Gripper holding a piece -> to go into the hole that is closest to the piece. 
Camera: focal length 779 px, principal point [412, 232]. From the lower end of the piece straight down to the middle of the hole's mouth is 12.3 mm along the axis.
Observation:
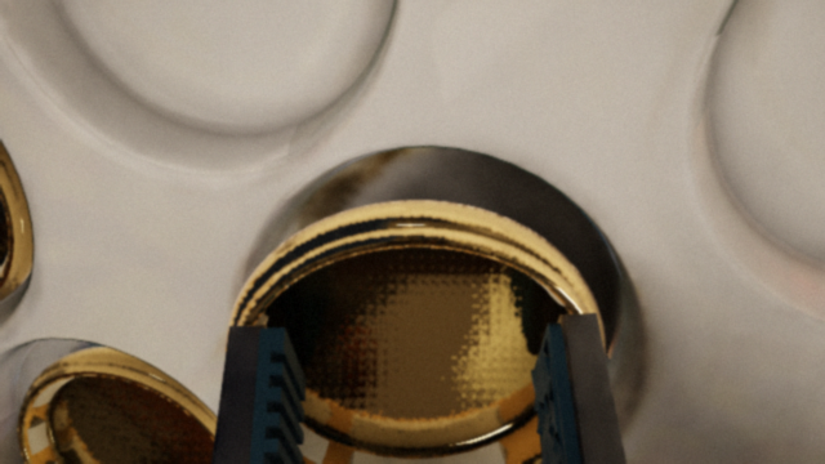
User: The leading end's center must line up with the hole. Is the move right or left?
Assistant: Right
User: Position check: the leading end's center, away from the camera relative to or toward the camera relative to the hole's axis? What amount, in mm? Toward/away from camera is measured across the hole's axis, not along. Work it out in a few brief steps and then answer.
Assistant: Leading end at [415, 342], hole at [433, 343]
Gap along the axis ≈ 12.3 mm
Pushed straight in, it lands at [428, 307]
Its miss has a component of 31.7 px toward the camera
Scale that way ≈ 4.09 px/mm
Offset = 31.7 / 4.09 = 7.8 mm
=> Toward, 7.8 mm
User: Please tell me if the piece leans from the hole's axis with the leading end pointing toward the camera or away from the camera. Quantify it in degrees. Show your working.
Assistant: Leading end at [415, 342]
10 mm back along its center line: [416, 382]
If it were straight, that would be at [403, 374]
The difference has a component of 4.4 px away from the camera
At about 4.51 px/mm, that's 4.4 / 4.51 = 1.0 mm
Its tail end leans asin(1.0 / 10) = 6° that way, so its leading end points toward the camera
=> Toward, 6°
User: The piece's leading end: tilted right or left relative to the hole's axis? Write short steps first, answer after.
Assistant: Leading end at [415, 342]
10 mm back along its center line: [416, 382]
If it were straight, that would be at [403, 374]
The difference has a component of 14.8 px right
At about 5.74 px/mm, that's 14.8 / 5.74 = 2.6 mm
Its tail end leans asin(2.6 / 10) = 15° that way, so its leading end points left
=> Left
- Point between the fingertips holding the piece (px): [414, 352]
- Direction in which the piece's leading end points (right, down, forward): [-0.01, -0.59, 0.81]
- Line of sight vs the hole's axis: 36°
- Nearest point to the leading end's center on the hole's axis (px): [420, 379]
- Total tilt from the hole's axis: 16°
